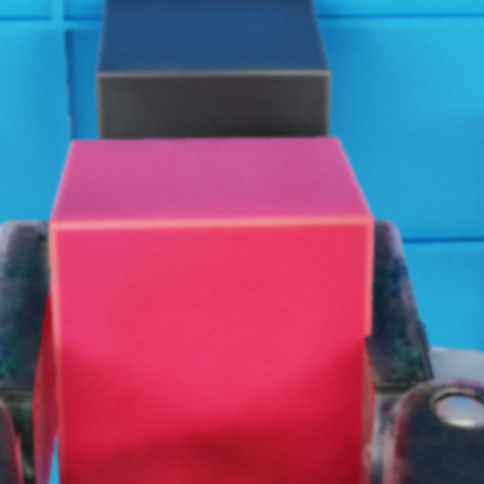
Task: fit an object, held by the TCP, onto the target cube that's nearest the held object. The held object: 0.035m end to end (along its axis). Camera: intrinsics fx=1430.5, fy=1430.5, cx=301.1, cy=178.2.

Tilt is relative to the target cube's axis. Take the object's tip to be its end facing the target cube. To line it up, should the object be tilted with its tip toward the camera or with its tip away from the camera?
Tilt it 10.3° with its tip toward the camera.

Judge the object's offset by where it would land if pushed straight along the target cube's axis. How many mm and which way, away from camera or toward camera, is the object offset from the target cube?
1.9 mm toward the camera.

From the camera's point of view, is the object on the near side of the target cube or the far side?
The near side.

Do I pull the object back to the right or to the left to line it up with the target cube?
right

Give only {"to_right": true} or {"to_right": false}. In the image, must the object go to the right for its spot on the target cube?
{"to_right": true}
